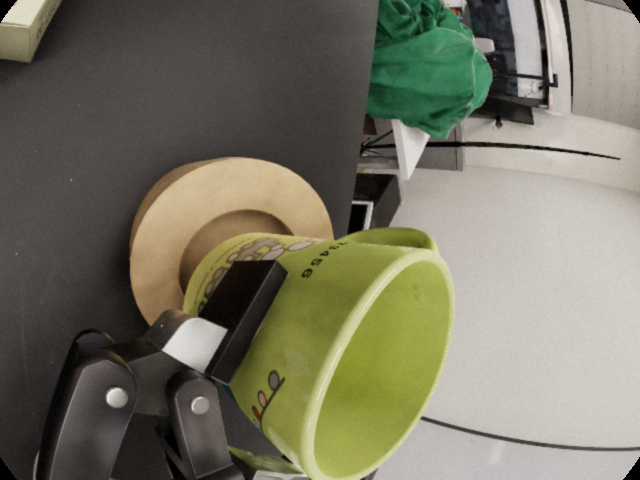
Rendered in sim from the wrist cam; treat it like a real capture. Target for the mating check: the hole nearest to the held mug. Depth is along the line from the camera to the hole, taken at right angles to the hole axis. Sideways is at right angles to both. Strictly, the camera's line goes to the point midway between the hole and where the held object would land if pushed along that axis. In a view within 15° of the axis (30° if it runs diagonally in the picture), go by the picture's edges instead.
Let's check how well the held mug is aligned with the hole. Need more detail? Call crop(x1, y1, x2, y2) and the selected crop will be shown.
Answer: crop(90, 100, 470, 480)
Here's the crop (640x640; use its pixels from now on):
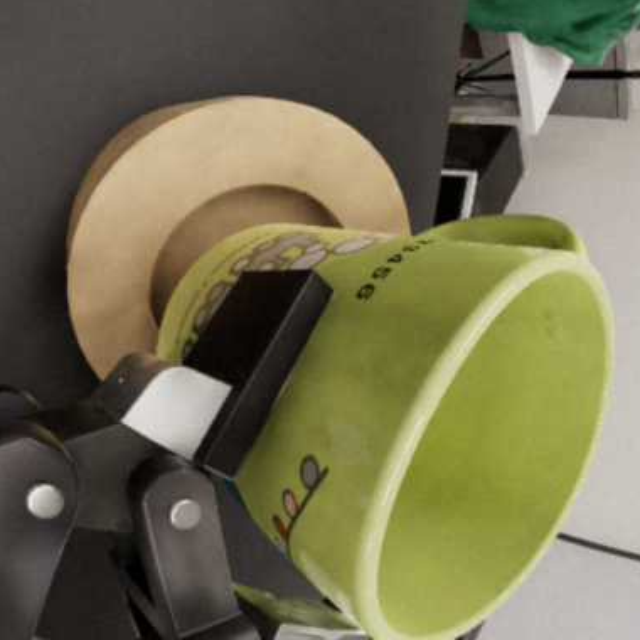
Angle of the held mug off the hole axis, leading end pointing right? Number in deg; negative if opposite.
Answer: -15
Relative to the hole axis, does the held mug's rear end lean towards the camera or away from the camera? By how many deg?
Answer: 7° towards
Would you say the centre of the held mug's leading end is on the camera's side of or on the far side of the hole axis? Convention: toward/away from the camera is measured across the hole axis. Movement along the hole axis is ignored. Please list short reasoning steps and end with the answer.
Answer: Leading end at (276, 348), hole at (258, 292)
Gap along the axis ≈ 31.8 mm
Pushed straight in, it lands at (248, 306)
Its miss has a component of 5.7 px away from the camera
Scale that way ≈ 2.16 px/mm
Offset = 5.7 / 2.16 = 2.6 mm
Answer: Far side
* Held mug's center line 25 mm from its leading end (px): (318, 371)
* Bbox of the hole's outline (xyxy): [149, 184, 353, 382]
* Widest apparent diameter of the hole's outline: 214 px
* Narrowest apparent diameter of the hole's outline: 186 px
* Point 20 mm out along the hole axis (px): (276, 316)
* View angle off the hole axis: 32°
